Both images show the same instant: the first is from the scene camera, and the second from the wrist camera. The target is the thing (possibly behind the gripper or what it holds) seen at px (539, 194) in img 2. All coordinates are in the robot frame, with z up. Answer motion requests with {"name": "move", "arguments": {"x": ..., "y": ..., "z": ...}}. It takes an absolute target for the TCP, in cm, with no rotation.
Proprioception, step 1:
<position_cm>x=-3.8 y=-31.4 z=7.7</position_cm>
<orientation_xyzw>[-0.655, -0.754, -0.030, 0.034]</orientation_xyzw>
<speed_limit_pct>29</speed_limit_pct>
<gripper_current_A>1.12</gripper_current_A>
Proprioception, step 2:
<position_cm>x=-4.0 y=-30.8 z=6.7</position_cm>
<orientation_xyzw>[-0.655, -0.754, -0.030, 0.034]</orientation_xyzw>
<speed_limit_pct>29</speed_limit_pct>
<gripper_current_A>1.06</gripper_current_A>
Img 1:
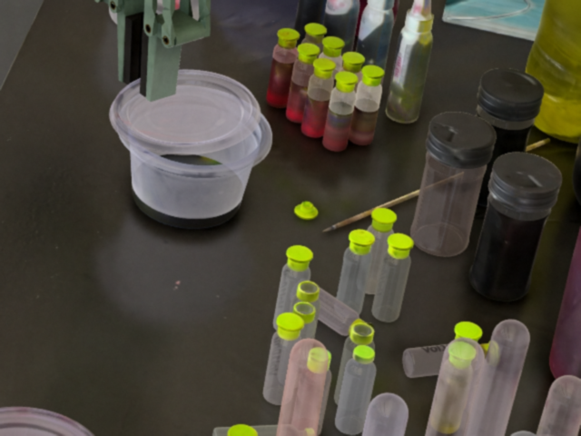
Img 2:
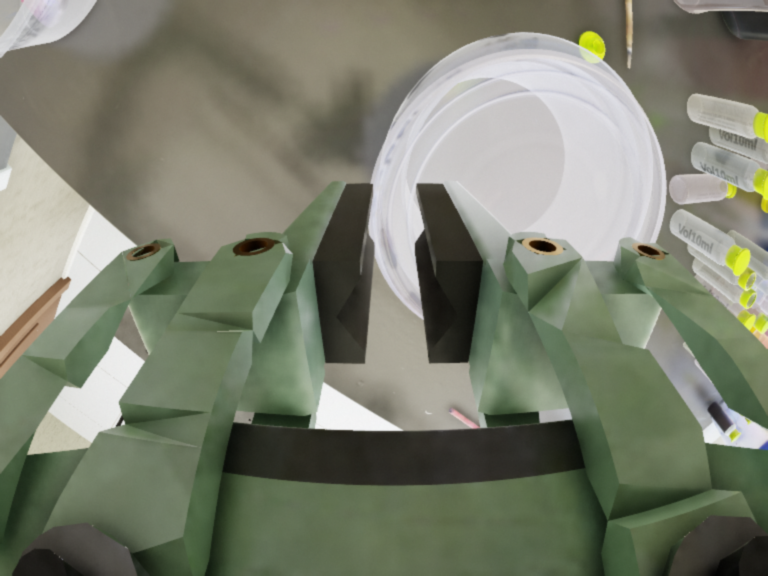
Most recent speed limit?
29%
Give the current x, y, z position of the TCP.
x=-4.0 y=-30.8 z=6.7
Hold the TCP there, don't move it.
{"name": "move", "arguments": {"x": -4.0, "y": -30.8, "z": 6.7}}
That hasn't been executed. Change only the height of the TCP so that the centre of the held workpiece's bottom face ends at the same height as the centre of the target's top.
{"name": "move", "arguments": {"x": -4.0, "y": -30.8, "z": 5.9}}
